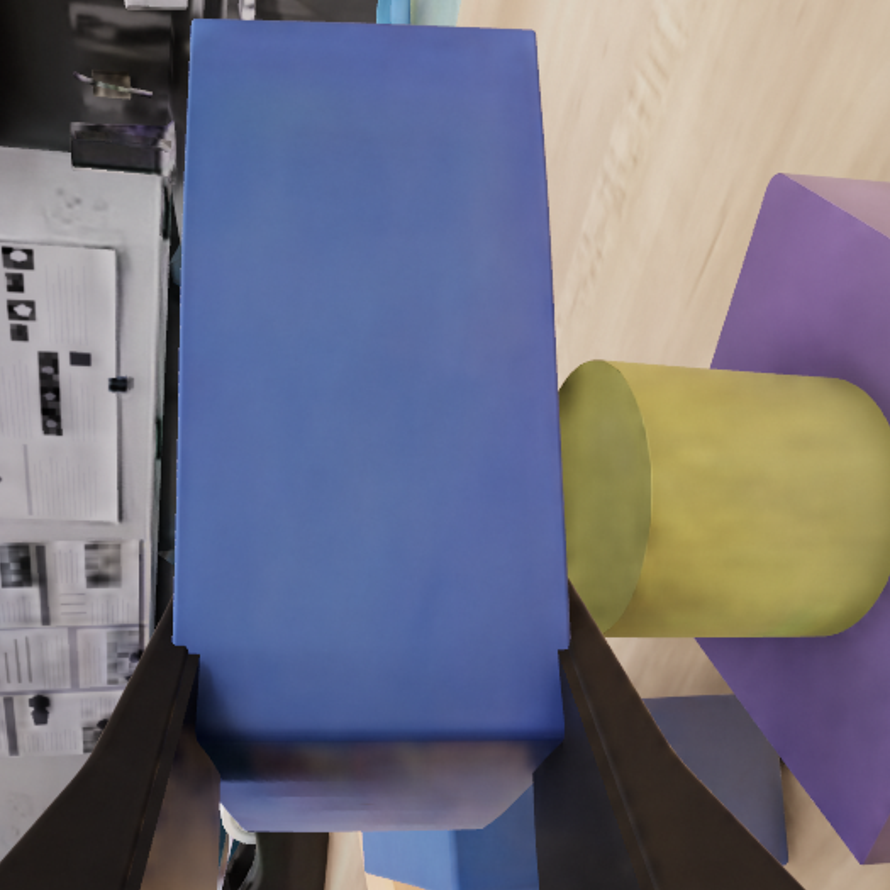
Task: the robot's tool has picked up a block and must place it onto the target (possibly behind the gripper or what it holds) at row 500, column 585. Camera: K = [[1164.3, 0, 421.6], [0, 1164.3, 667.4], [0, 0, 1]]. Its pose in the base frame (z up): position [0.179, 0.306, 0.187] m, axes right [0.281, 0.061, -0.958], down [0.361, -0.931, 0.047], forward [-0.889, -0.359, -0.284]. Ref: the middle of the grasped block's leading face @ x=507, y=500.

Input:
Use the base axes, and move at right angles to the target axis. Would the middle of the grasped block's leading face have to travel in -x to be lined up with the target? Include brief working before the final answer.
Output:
Move down in the image ≈ 0.1 mm, along [0.23, -0.97, 0.00]
Move away from the camera ≈ 9.0 mm, along [-0.97, -0.23, 0.00]
x: 0.1 × 0.23 + 9.0 × -0.97 = -8.7 mm
=> yes
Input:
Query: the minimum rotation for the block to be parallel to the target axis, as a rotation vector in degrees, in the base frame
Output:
[-3, 13, 0]
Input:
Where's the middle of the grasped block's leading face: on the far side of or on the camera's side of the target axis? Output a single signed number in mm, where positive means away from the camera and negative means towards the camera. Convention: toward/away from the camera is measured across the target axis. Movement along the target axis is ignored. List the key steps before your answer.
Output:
Leading end at x=507, y=500, target at x=585, y=500
Gap along the axis ≈ 15.1 mm
Pushed straight on, it lands at x=613, y=499
Its miss has a component of 28.5 px towards the camera
Scale that way ≈ 3.17 px/mm
Offset = 28.5 / 3.17 = 9.0 mm
=> -9.0
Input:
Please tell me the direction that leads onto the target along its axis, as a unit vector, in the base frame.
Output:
[0.00, 0.00, -1.00]
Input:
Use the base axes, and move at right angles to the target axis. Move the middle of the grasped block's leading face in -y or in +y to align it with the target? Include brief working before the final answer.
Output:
Move down in the image ≈ 0.1 mm, along [0.23, -0.97, 0.00]
Move away from the camera ≈ 9.0 mm, along [-0.97, -0.23, 0.00]
y: 0.1 × -0.97 + 9.0 × -0.23 = -2.2 mm
=> -y
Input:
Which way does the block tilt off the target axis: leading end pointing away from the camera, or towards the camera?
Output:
towards
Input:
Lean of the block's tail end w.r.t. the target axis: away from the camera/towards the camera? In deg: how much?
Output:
away, 13 deg
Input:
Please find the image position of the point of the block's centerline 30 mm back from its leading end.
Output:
x=272, y=500
